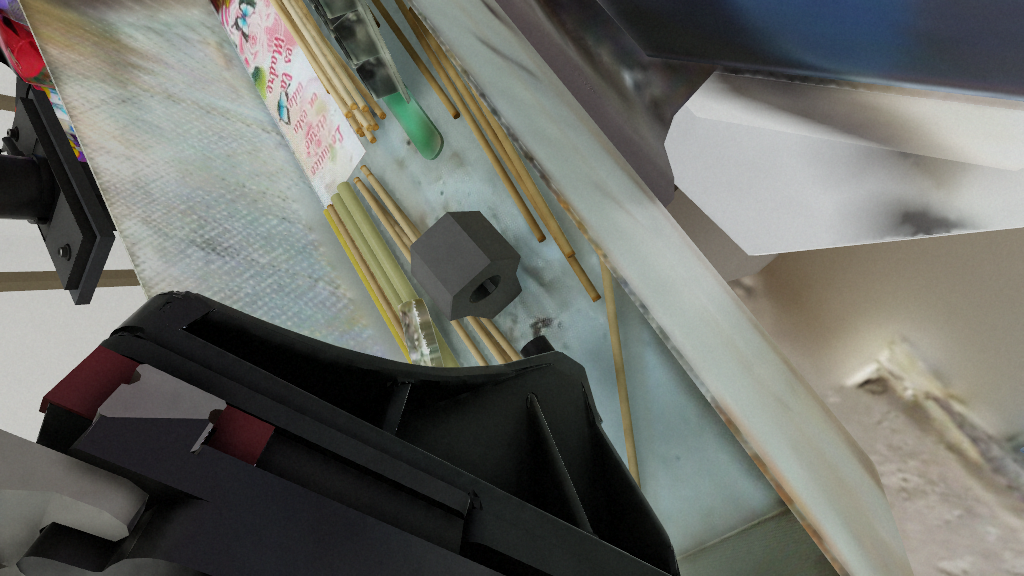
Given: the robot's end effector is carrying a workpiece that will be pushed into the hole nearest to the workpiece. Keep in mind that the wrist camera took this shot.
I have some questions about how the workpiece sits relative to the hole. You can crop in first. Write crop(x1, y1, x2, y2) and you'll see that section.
crop(460, 240, 600, 380)
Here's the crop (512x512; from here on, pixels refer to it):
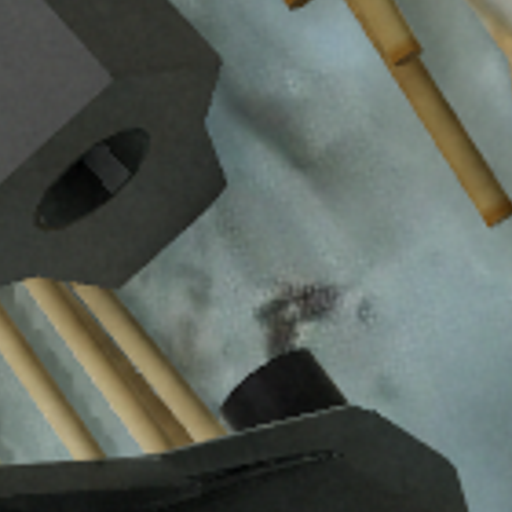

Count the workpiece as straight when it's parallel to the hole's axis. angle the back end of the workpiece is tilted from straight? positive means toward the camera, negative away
+6°

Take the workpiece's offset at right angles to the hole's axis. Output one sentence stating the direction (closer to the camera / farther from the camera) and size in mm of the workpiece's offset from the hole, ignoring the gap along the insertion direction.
The workpiece is 4.6 mm farther from the camera.

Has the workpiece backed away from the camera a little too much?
Yes
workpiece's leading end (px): (266, 385)
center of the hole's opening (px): (92, 180)
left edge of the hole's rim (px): (42, 223)
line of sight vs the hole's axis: 68 degrees
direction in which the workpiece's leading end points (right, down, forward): [-0.54, -0.72, 0.44]
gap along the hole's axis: 24.7 mm
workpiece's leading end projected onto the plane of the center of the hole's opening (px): (103, 194)
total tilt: 7 degrees
